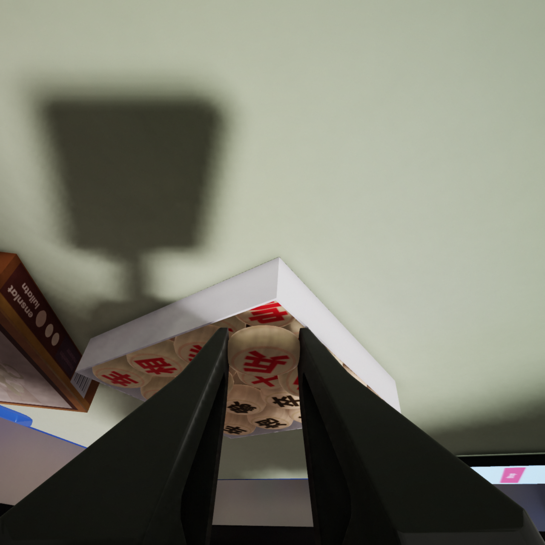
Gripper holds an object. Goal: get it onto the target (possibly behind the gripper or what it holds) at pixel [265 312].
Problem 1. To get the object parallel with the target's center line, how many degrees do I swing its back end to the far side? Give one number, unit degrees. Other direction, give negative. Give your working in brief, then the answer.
If it were straight, the object would be seen about 61° from end-on
It's seen about 60° from end-on
Its back end leans 61 - 60 = 1° to the near side, so its leading end points to the far side
Answer: 1

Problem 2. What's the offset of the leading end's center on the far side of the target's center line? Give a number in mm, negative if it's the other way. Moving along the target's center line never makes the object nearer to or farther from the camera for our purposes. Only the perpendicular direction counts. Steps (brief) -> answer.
Leading end at [263, 342], target at [265, 312]
Gap along the axis ≈ 9.7 mm
Pushed straight on, it lands at [265, 319]
Its miss has a component of 6.5 px to the far side
Scale that way ≈ 1.52 px/mm
Offset = 6.5 / 1.52 = 4.3 mm
Answer: 4.3

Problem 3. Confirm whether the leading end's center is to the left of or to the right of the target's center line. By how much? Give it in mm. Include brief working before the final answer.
Leading end at [263, 342], target at [265, 312]
Gap along the axis ≈ 9.7 mm
Pushed straight on, it lands at [265, 319]
Its miss has a component of 1.1 px right
Scale that way ≈ 2.72 px/mm
Offset = 1.1 / 2.72 = 0.4 mm
Answer: 0.4 mm right

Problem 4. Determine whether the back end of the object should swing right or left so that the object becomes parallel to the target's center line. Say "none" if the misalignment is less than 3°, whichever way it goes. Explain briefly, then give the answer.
Leading end at [263, 342]
10 mm back along its center line: [263, 368]
If it were straight, that would be at [261, 368]
The difference has a component of 2.3 px right
At about 2.99 px/mm, that's 2.3 / 2.99 = 0.8 mm
Its back end leans asin(0.8 / 10) = 5° that way, so its leading end points left
Answer: Left
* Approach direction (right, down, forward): [0.06, -0.75, 0.66]
